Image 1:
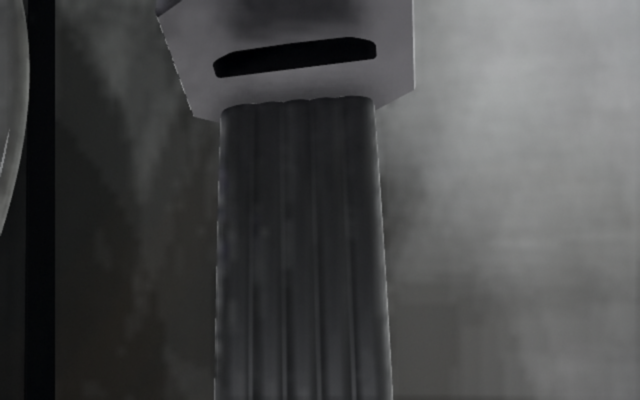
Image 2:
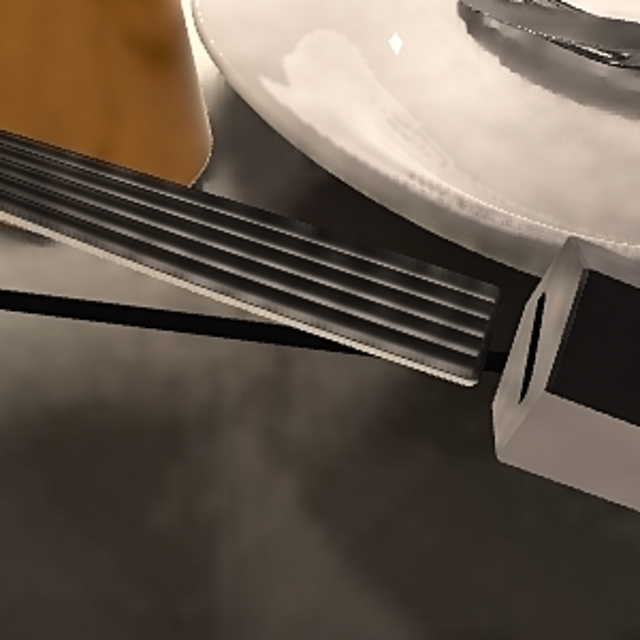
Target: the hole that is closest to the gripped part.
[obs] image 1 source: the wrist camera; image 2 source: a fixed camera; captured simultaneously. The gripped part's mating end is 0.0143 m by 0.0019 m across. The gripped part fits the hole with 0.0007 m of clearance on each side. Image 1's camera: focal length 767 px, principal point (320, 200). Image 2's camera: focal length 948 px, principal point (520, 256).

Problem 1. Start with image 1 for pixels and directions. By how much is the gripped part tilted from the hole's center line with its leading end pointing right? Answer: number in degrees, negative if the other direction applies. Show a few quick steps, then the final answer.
Leading end at (297, 100)
20 mm back along its center line: (301, 300)
If it were straight, that would be at (306, 287)
The difference has a component of 6.3 px left
At about 12.67 px/mm, that's 6.3 / 12.67 = 0.5 mm
Its tail end leans asin(0.5 / 20) = 1° that way, so its leading end points right
Answer: 1
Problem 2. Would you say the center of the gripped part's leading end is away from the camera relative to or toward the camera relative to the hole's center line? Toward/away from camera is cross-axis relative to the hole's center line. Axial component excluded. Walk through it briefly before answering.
Image 1: leading end at (297, 100), hole at (293, 56)
Image 2: leading end at (492, 336), hole at (534, 342)
Let g be the gap along the axis, d the offset away from image 1's camera, and s the offset to the right in image 1
s ≈ 0.1 mm
In image 1 it looks 4.1 mm out along the axis: 0.68 g + 0.73 d = 4.1
In image 2 it looks 4.6 mm out along the axis: 0.98 g + 0.17 d - 0.12 s = 4.6
Solving: g = 4.5 mm, d = 1.5 mm
Answer: away
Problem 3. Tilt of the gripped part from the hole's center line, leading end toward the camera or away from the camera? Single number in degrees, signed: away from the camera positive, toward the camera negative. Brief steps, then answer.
If it were straight, the gripped part would be seen about 46° from end-on
It's seen about 52° from end-on
Its tail end leans 52 - 46 = 6° away from the camera, so its leading end points toward the camera
Answer: -6
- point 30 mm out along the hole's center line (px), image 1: (309, 344)
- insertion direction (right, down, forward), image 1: [-0.06, -0.80, 0.60]
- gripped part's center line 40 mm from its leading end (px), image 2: (141, 220)
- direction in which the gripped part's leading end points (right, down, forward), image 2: [0.95, 0.32, 0.06]
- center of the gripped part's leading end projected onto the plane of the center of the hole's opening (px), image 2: (528, 349)
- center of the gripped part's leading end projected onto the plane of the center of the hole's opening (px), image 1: (295, 67)
